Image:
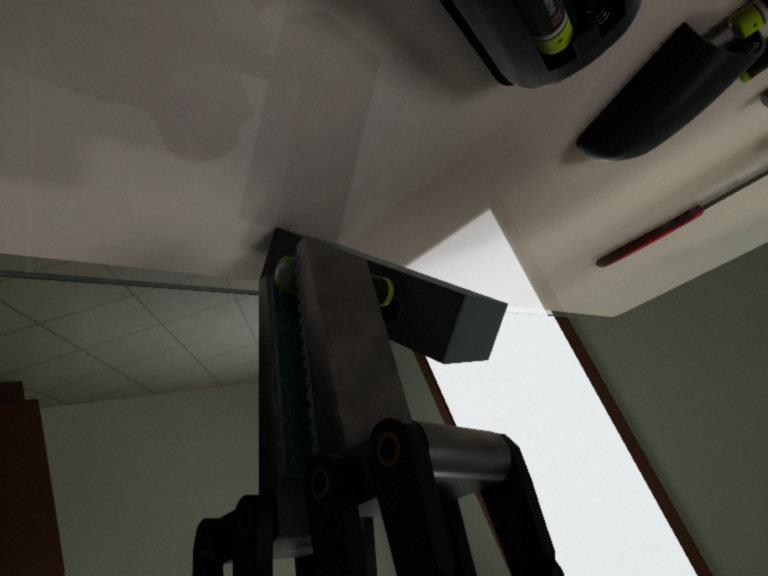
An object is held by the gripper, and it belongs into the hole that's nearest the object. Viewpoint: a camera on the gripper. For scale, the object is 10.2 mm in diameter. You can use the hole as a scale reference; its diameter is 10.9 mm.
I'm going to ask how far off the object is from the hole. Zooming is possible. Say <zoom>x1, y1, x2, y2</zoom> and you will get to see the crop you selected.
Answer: <zoom>330, 240, 450, 360</zoom>
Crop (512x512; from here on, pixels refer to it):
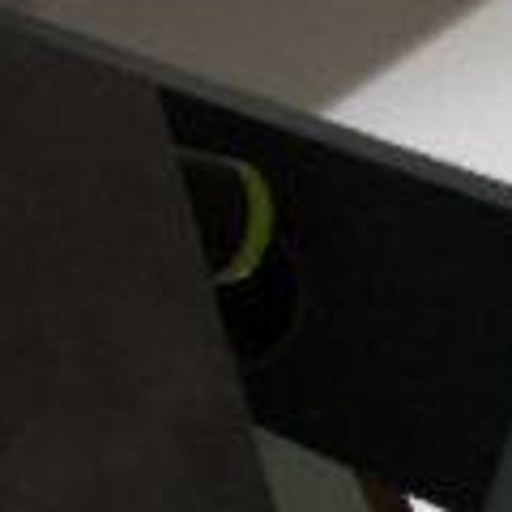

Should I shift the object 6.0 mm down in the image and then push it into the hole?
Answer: Not yet. Swing the object's rear end 12 degrees toward the camera, pivoting on its leading end. Then make that move, and guide it straight in.
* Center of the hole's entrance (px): (241, 296)
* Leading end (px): (230, 222)
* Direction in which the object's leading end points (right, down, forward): [0.69, 0.13, 0.72]
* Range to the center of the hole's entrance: 17.9 cm
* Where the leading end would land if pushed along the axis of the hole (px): (251, 226)
